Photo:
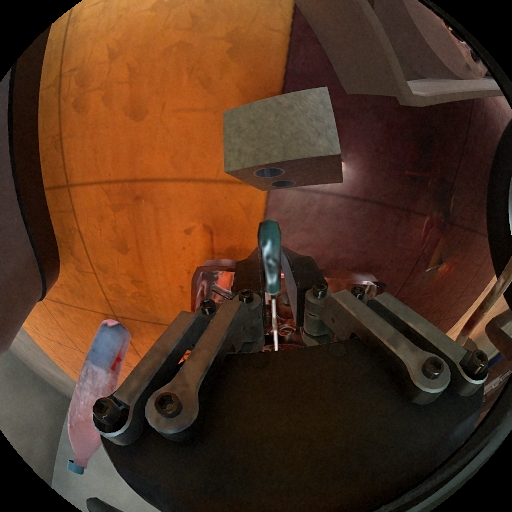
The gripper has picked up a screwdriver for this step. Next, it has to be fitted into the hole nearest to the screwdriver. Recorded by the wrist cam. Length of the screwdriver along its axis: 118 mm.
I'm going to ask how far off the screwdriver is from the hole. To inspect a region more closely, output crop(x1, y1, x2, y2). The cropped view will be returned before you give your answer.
crop(160, 120, 340, 300)
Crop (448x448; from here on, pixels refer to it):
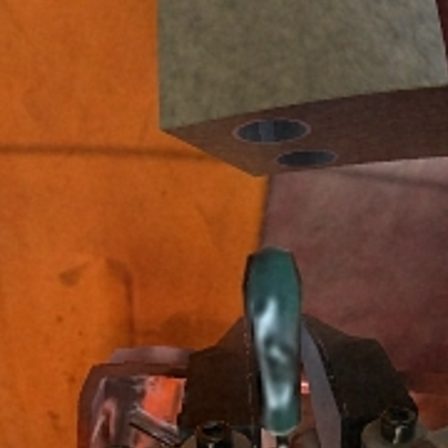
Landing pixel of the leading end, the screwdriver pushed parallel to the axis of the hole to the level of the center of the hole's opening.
(263, 136)
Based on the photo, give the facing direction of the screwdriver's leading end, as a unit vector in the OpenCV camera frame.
[-0.07, -0.99, -0.15]
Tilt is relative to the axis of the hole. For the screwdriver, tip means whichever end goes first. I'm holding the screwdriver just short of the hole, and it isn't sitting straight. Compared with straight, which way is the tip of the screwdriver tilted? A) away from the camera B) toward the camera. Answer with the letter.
B
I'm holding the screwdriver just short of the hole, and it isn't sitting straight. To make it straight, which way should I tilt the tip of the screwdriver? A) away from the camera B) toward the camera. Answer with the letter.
A
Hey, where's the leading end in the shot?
(269, 243)
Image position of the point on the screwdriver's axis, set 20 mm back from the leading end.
(275, 323)
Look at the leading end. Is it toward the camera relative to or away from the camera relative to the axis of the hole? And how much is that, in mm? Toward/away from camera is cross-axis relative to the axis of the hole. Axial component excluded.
4 mm away
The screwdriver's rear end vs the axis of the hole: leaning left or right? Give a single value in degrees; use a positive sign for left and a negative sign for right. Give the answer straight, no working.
-1
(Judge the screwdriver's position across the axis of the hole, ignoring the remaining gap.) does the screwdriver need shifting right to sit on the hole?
yes
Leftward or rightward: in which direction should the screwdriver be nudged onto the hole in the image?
Rightward
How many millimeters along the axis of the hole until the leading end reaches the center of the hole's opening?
27 mm
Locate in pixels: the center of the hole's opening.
(271, 131)
